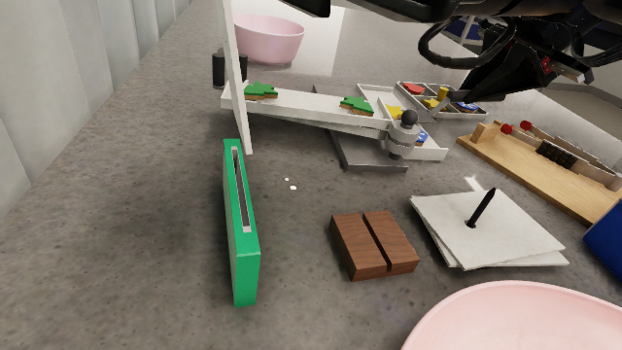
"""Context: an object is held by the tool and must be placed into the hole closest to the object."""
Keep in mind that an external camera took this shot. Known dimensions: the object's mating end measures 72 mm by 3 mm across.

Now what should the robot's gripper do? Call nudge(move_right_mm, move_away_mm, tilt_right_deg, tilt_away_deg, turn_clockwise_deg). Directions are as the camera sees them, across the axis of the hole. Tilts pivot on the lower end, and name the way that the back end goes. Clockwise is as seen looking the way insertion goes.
nudge(0.3, 0.0, 11, -11, 0)
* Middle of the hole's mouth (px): x=239, y=182
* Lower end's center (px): x=241, y=129
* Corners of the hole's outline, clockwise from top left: x=231, y=149, x=237, y=149, x=250, y=225, x=242, y=226
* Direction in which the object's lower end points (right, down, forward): [0.04, 0.88, 0.47]
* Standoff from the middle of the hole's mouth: 37.8 mm
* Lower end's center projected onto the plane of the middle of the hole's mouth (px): x=239, y=182
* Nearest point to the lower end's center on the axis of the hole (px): x=242, y=129
